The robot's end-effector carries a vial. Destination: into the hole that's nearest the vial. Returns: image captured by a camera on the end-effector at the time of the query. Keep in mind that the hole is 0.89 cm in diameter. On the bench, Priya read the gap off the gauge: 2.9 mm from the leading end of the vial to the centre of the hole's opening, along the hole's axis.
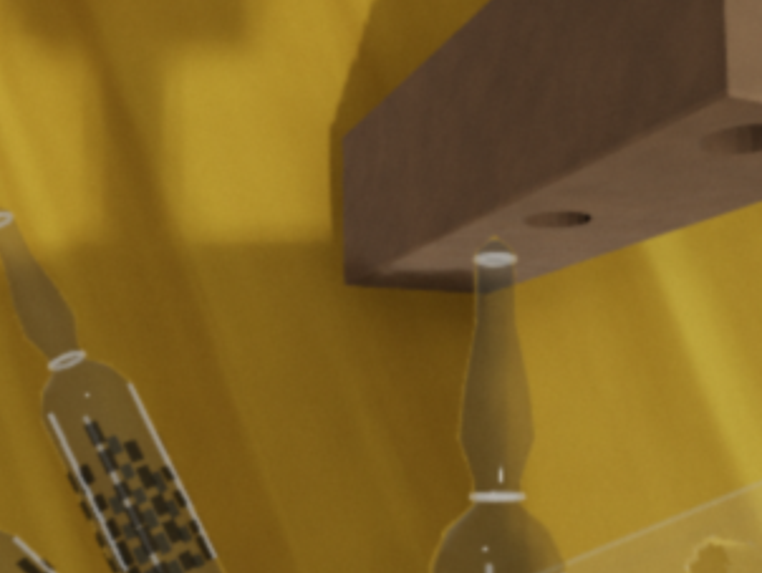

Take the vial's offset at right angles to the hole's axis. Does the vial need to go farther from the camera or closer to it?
Farther from the camera, by 5 mm.
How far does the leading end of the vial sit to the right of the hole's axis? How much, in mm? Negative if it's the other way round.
-8
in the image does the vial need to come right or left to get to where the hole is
right
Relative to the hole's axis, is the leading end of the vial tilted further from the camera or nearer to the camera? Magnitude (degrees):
0.7 degrees further
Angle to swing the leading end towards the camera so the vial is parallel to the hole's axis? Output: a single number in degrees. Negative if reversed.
+0.7
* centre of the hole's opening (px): [557, 220]
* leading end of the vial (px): [494, 235]
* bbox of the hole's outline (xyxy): [522, 211, 591, 228]
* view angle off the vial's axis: 76.6 degrees
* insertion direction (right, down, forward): [-0.02, -1.00, 0.06]
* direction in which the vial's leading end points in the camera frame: [-0.01, -1.00, 0.07]
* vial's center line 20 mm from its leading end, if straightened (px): [498, 397]
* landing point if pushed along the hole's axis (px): [494, 212]
